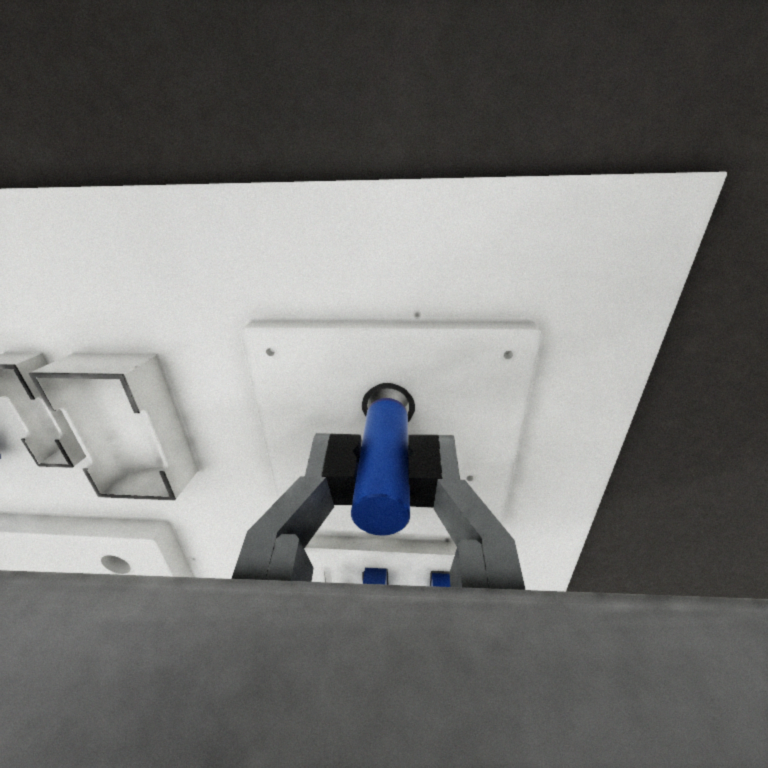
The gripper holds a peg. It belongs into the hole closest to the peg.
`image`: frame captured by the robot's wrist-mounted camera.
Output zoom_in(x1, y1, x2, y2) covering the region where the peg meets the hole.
zoom_in(310, 350, 510, 550)
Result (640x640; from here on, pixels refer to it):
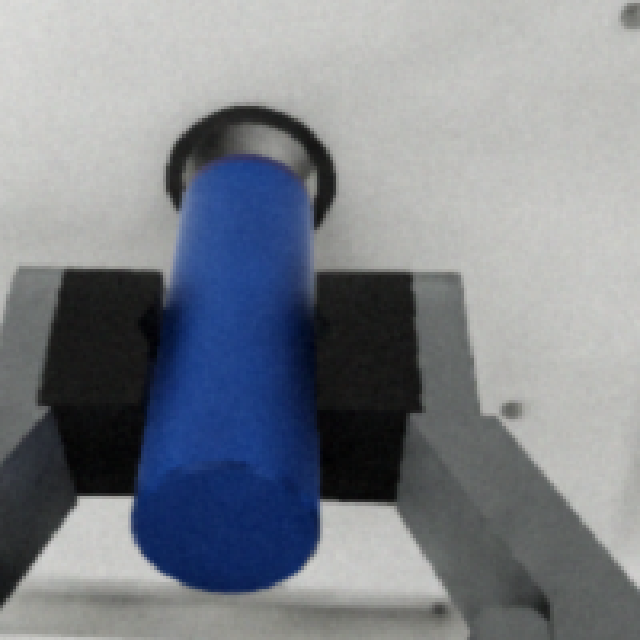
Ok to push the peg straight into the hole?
Yes. It's lined up and straight, so slide it straight in.
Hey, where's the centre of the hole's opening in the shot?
(249, 181)
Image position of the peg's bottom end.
(247, 206)
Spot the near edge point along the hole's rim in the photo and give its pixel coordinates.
(256, 123)
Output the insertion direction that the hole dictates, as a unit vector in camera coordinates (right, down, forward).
[0.07, -0.47, 0.88]
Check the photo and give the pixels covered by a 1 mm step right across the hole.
7.8
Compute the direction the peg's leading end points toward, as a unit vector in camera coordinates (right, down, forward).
[0.05, -0.48, 0.88]
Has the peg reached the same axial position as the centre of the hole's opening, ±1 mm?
No
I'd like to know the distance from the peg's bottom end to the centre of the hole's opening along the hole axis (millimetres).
6.0 mm
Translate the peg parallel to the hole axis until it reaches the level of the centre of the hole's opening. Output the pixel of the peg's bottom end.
(250, 181)
